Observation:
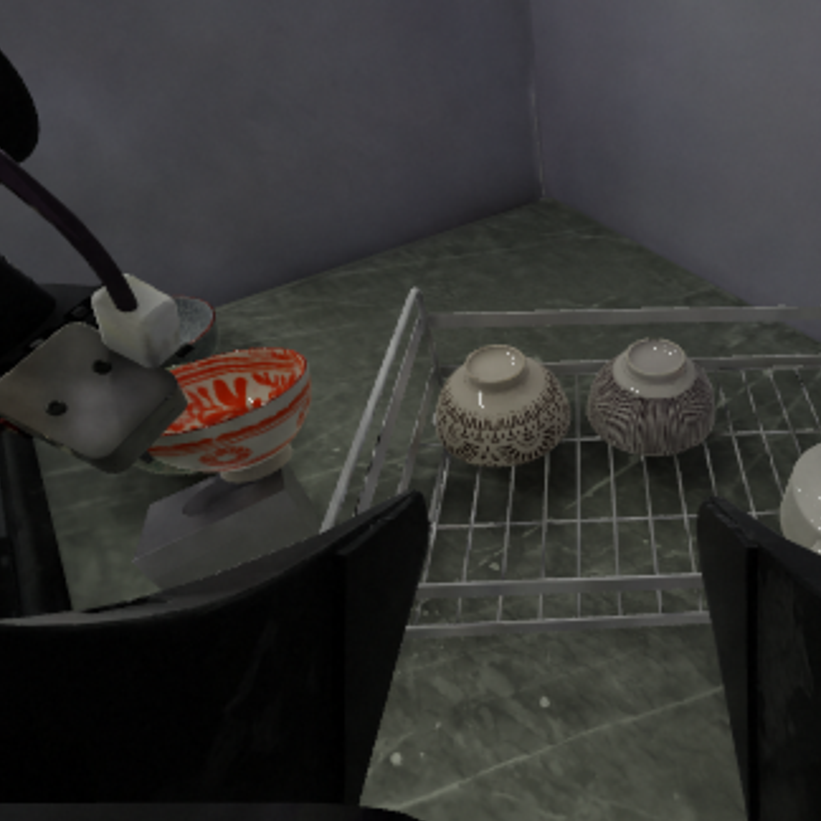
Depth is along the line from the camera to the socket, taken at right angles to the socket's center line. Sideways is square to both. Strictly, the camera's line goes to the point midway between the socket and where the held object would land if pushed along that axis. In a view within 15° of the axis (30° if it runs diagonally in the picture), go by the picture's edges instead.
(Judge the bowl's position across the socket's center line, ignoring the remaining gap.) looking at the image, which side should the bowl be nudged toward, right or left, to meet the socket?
left
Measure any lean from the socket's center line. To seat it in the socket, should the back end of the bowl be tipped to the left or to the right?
left
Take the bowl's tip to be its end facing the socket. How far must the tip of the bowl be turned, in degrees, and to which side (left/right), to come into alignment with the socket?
4 degrees, right
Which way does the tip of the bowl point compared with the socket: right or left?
Left
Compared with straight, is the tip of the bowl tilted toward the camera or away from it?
The tip is tilted 10° away from the camera.
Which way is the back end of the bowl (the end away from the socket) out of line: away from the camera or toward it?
Toward it
